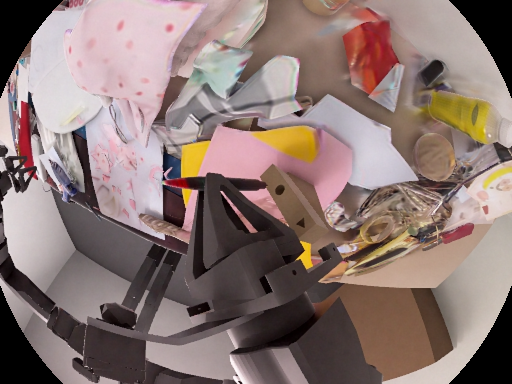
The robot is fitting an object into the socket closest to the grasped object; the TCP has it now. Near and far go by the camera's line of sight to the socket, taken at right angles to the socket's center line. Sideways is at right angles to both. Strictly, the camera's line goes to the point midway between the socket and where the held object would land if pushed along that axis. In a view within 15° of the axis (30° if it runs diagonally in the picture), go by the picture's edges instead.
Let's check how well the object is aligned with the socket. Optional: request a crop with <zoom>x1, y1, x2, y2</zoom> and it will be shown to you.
<zoom>200, 130, 300, 230</zoom>
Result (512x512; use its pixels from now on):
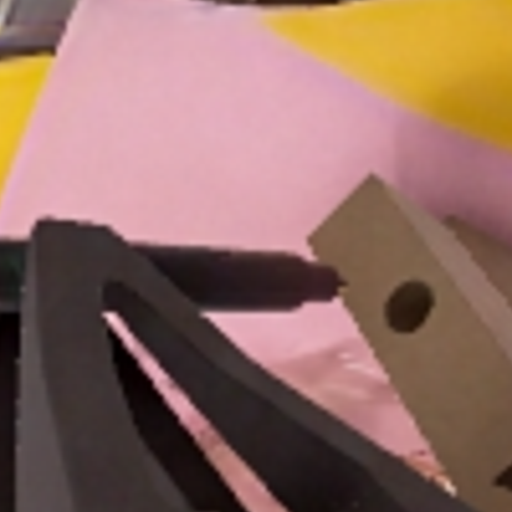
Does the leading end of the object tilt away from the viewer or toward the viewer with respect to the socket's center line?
Away
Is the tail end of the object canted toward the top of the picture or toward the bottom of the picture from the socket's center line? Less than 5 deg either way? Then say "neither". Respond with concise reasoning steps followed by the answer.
Leading end at (345, 283)
50 mm back along its center line: (169, 277)
If it were straight, that would be at (173, 181)
The difference has a component of 83.3 px toward the bottom of the picture
At about 5.63 px/mm, that's 83.3 / 5.63 = 14.8 mm
Its tail end leans asin(14.8 / 50) = 17° that way, so its leading end points toward the top of the picture
Answer: Down
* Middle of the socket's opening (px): (408, 306)
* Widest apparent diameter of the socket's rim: 59 px
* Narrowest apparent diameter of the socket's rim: 44 px
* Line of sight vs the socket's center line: 42 deg
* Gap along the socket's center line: 22.3 mm
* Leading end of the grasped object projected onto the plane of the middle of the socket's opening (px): (404, 319)
